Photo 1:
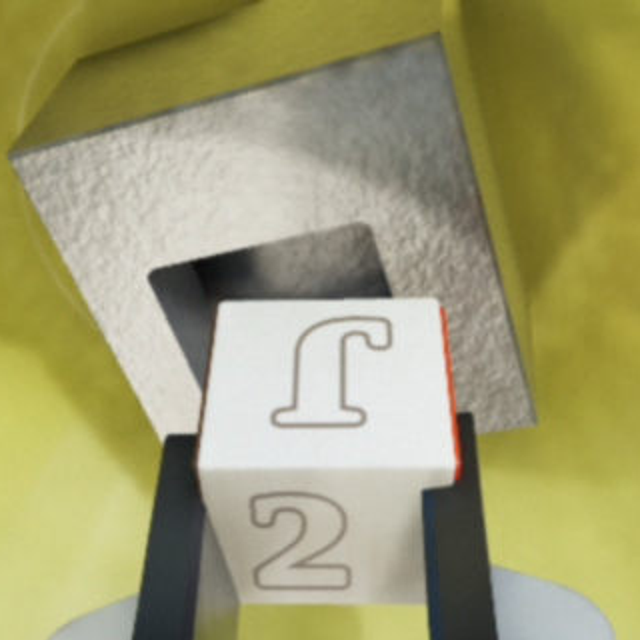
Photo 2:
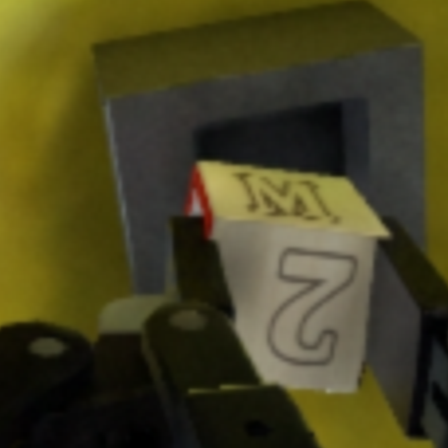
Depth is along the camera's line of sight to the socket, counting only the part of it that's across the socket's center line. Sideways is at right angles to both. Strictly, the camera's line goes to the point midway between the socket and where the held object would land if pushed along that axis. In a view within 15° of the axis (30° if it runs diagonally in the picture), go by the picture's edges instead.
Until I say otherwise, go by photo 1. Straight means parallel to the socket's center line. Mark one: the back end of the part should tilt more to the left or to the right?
left

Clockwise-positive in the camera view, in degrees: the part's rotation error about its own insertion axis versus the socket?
16°

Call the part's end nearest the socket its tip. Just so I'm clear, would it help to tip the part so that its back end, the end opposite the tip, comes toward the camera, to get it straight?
Yes

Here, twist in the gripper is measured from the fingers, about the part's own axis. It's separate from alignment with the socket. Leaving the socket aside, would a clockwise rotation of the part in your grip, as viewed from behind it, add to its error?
Yes

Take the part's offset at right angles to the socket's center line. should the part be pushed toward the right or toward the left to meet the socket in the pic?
toward the left

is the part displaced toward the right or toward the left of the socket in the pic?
toward the right

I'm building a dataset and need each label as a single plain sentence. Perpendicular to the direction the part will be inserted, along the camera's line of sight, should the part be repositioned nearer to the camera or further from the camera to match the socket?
It should be repositioned further from the camera.
